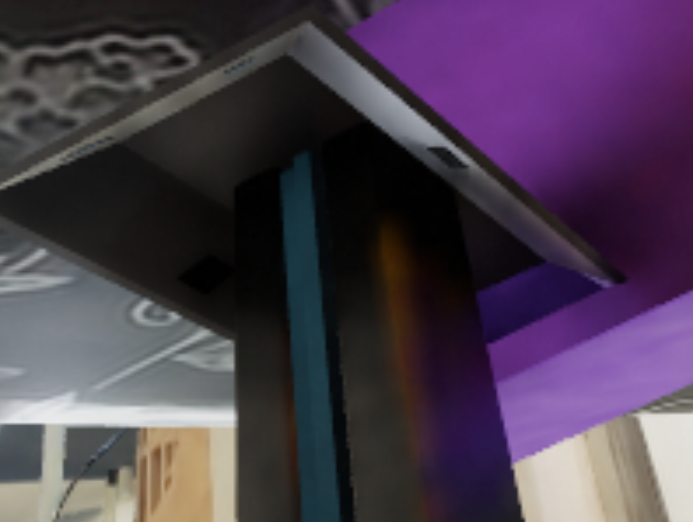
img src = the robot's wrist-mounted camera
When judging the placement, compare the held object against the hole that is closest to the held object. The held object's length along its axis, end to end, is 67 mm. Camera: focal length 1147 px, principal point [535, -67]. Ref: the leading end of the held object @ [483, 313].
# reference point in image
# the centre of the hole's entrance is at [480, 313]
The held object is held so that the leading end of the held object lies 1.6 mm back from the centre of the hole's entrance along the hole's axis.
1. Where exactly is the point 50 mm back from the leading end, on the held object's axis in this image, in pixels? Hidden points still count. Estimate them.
[240, 149]
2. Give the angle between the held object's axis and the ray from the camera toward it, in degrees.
36 degrees
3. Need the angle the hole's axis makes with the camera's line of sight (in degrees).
37 degrees
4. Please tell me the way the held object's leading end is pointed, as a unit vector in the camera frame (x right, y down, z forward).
[0.46, 0.56, 0.69]
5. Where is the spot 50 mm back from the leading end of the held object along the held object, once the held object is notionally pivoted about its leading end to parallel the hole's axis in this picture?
[213, 181]
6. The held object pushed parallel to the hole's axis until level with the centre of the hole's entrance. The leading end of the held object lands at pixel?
[489, 316]
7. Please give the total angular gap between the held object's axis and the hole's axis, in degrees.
5 degrees
